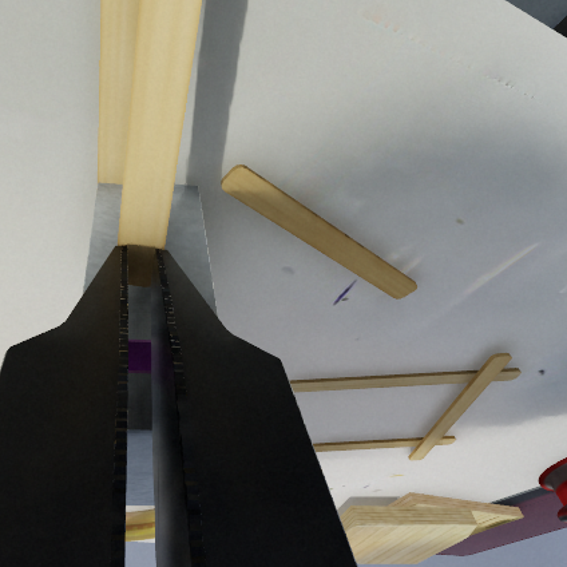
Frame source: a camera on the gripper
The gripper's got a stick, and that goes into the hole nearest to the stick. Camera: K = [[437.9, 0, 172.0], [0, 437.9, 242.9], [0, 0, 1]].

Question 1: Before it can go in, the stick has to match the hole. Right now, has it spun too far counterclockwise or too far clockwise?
clockwise
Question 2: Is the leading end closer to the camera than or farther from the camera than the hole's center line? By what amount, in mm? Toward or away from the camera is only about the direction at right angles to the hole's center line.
Farther, 9.7 mm
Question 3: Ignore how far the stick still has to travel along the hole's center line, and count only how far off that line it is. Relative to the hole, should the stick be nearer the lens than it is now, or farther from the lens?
Nearer
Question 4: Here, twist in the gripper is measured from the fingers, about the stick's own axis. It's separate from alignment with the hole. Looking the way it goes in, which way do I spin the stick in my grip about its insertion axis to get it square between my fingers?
Counterclockwise
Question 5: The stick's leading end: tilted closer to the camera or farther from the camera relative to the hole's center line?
Closer
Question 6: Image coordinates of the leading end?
(136, 283)
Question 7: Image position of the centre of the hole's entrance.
(147, 356)
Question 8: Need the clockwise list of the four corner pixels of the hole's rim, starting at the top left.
(113, 340), (180, 343), (182, 371), (111, 369)
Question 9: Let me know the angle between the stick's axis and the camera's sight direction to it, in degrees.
56°
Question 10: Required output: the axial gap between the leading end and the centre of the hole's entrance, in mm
9.2 mm
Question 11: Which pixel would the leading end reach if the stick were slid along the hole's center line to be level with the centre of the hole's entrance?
(133, 313)
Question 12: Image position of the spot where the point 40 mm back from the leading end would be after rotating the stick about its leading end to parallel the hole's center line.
(160, 80)
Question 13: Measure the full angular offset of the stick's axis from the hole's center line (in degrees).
14°
